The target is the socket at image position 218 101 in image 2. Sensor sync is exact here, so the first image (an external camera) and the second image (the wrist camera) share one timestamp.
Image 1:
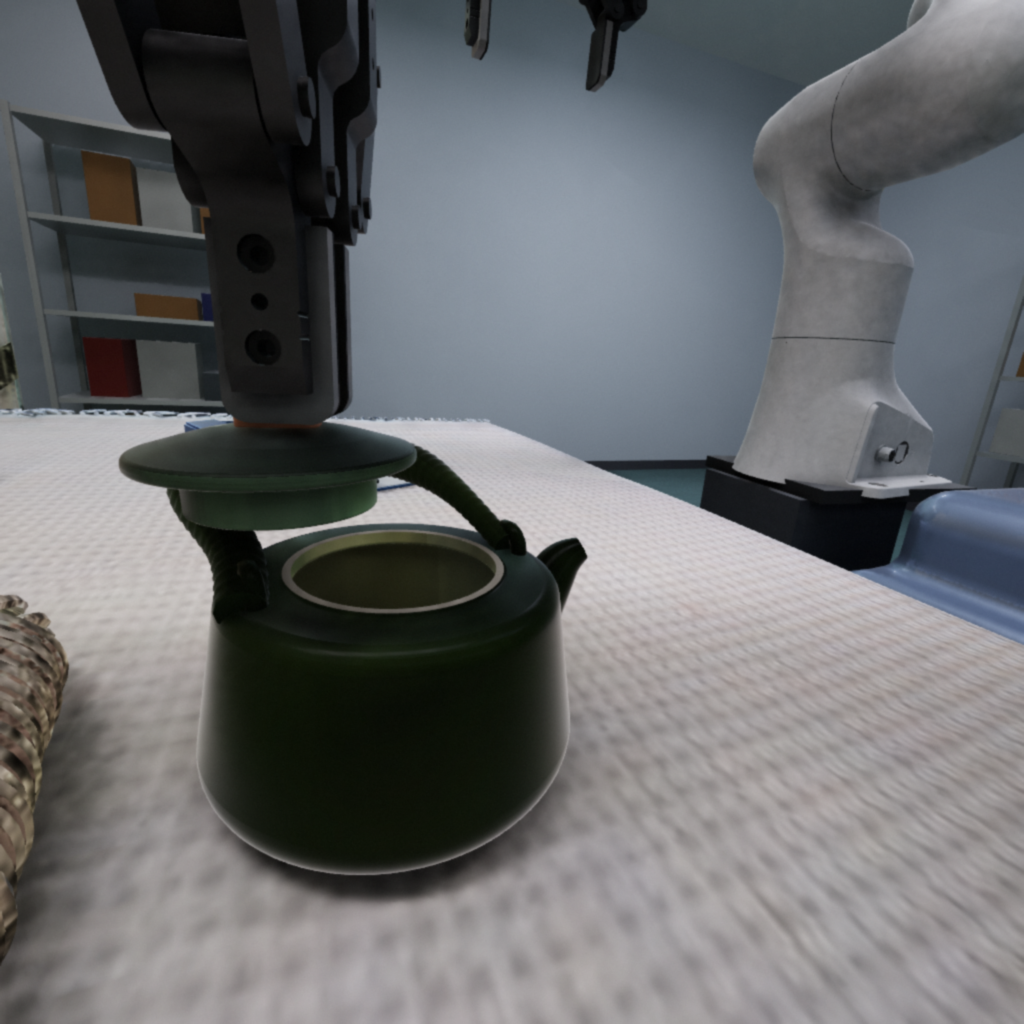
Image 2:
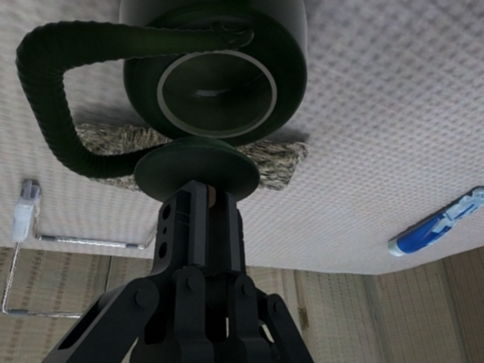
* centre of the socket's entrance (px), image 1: (397, 563)
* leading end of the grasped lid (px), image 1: (285, 503)
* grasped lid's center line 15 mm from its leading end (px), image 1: (280, 439)
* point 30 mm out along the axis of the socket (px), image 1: (398, 450)
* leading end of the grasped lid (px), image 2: (199, 160)
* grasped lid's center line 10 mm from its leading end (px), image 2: (199, 177)
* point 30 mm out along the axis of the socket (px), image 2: (220, 152)
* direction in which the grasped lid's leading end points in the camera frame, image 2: [-0.05, -0.87, 0.48]
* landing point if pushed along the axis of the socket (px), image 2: (199, 134)
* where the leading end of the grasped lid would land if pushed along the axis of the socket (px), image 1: (289, 572)
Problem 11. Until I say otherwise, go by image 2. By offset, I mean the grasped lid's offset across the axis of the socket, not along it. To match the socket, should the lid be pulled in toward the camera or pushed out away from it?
Pulled in
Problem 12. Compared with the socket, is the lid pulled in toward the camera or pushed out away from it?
Pushed out
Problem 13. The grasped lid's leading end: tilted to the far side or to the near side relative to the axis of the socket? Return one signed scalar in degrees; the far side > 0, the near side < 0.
-1
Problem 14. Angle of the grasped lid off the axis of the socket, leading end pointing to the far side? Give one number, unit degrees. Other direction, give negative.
-1
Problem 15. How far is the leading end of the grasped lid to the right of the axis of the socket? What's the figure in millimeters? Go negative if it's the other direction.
-9.7
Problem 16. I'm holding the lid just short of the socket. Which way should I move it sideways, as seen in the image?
Right.
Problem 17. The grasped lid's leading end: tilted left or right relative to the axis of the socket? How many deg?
right, 1°
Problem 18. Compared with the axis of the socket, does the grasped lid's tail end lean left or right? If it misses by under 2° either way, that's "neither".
neither
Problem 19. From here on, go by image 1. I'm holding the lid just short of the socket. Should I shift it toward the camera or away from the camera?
I should shift it away from the camera.
